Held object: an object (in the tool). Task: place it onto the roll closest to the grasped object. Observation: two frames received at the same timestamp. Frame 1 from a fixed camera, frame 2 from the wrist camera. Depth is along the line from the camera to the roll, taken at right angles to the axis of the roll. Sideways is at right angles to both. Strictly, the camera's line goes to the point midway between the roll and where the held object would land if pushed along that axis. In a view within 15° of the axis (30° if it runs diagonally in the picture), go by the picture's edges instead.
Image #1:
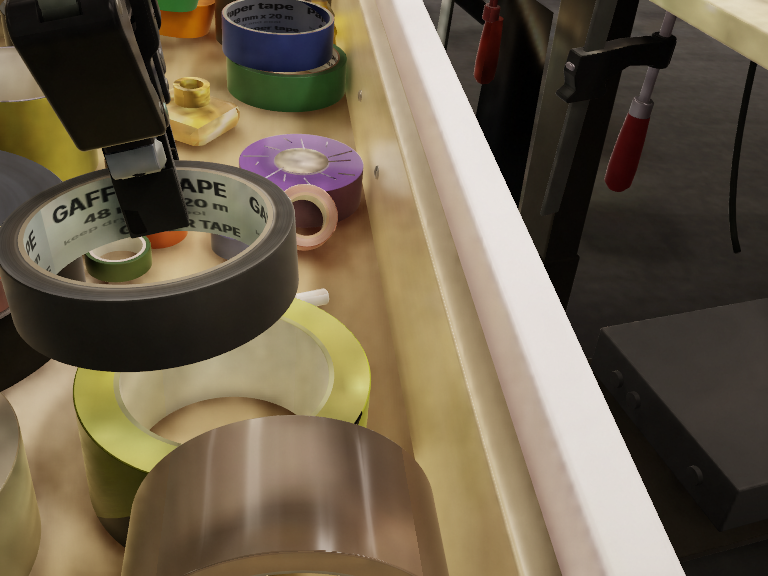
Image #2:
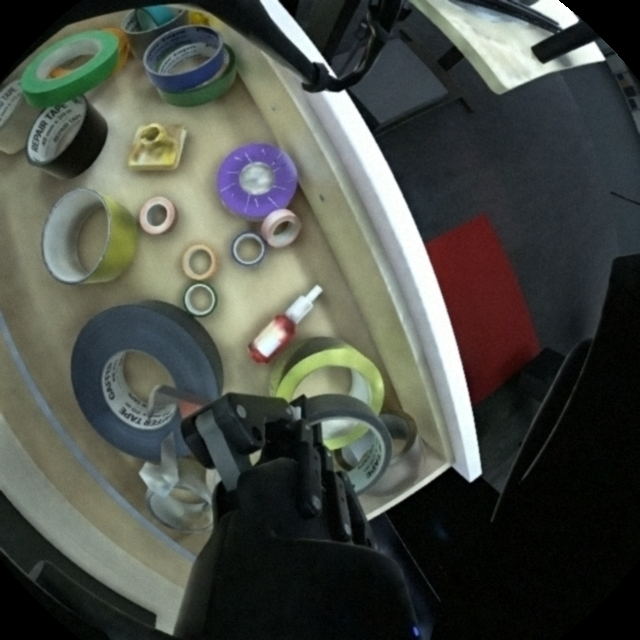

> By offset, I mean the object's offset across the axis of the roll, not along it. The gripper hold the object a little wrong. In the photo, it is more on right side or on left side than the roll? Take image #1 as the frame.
Left side

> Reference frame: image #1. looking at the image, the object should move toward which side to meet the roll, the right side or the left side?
the right side

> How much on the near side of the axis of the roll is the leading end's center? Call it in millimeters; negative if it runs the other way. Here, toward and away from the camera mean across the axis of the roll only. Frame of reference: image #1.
3.3

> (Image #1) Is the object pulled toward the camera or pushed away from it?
pulled

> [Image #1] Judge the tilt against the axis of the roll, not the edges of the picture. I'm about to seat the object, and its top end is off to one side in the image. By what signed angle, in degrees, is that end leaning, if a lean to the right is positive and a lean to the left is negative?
-3°

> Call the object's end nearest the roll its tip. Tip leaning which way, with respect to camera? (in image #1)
Toward the camera.
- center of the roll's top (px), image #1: (226, 371)
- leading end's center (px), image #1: (160, 286)
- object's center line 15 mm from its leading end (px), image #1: (153, 247)
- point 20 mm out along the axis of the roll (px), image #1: (224, 329)
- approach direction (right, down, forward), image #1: [-0.08, 0.81, 0.59]
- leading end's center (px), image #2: (327, 444)
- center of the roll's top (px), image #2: (331, 404)
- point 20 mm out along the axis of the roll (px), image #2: (338, 414)
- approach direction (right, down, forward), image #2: [-0.23, -0.17, 0.96]
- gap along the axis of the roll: 43.5 mm
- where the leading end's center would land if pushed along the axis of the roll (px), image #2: (315, 418)
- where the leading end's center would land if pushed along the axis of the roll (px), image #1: (169, 382)

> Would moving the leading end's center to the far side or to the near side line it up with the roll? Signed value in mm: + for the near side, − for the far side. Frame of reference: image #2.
6.4

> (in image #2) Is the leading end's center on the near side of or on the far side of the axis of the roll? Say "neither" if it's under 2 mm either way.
far side
